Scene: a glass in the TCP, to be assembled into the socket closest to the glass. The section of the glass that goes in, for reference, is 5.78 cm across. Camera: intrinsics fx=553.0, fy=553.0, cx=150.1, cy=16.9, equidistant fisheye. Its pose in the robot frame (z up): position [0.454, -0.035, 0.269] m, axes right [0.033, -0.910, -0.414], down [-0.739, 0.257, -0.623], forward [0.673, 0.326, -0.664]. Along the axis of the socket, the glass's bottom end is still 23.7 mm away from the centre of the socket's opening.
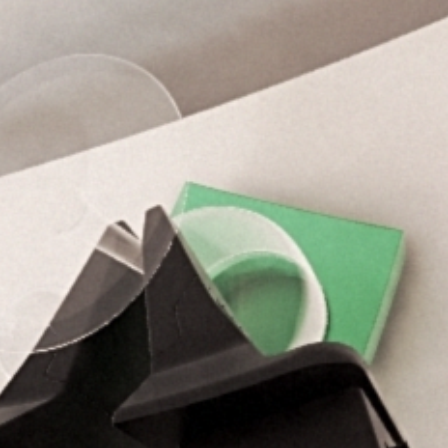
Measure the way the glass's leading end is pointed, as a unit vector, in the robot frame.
[0.01, -0.01, -1.00]
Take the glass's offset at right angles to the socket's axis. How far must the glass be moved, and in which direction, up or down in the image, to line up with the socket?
3.1 mm up
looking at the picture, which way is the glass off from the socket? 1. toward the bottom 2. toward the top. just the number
1
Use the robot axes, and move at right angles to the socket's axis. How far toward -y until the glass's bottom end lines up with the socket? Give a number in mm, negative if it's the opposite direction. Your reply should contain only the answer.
-4.4
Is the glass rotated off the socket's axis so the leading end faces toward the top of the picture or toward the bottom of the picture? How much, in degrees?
1° up
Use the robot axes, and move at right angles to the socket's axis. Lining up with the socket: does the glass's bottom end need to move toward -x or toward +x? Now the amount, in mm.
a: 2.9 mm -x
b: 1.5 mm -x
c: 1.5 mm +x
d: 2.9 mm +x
d
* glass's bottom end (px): (253, 320)
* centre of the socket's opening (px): (258, 324)
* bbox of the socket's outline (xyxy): [190, 257, 330, 393]
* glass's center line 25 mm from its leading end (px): (233, 309)
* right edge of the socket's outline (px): (329, 311)
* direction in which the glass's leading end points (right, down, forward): [0.43, 0.61, 0.67]
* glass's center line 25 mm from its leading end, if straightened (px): (233, 308)
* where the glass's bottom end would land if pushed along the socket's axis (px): (268, 329)
